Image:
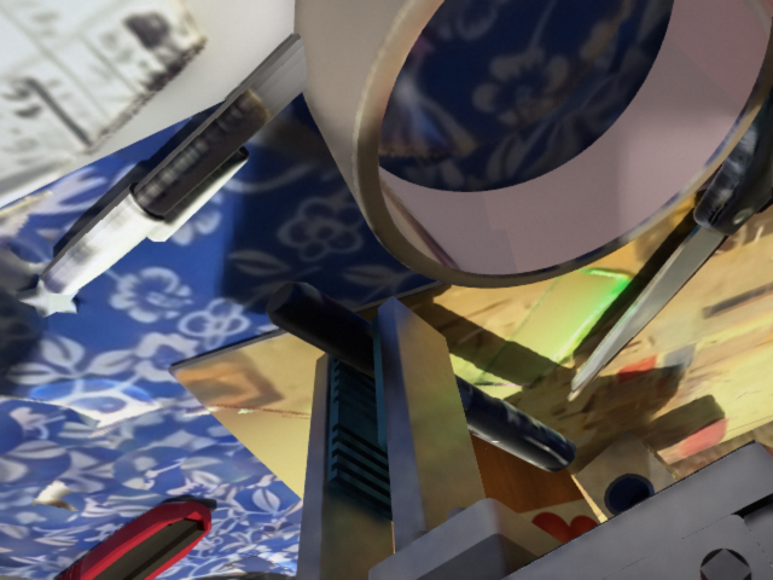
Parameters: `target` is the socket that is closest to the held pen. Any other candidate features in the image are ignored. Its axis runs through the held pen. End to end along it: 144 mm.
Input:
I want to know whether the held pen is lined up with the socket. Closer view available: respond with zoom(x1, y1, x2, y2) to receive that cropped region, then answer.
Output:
zoom(440, 290, 720, 570)
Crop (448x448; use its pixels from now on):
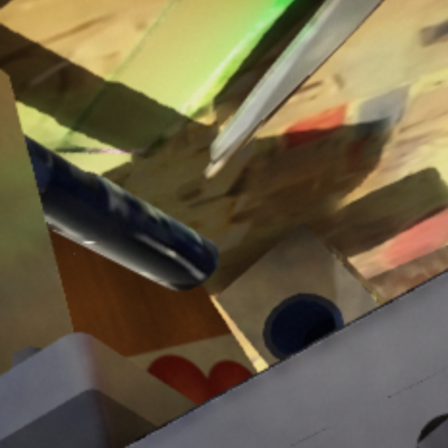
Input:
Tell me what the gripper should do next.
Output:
Tilt the held pen's tail end 7 degrees nearer to the camera, pivoting on its leading end. Shift the held pen 3 mm nearer to the camera. Then slide it straight in.
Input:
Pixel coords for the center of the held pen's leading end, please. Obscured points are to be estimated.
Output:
(193, 266)
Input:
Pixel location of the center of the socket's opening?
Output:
(302, 328)
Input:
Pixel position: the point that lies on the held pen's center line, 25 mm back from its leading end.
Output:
(140, 235)
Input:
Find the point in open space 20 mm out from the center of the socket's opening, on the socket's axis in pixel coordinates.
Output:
(280, 316)
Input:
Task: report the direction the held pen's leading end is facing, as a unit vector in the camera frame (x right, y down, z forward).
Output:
[0.67, 0.45, 0.59]
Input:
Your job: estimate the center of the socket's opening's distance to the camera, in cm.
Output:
32.4 cm
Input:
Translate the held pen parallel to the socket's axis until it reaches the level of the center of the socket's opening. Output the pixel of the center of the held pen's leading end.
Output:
(294, 324)
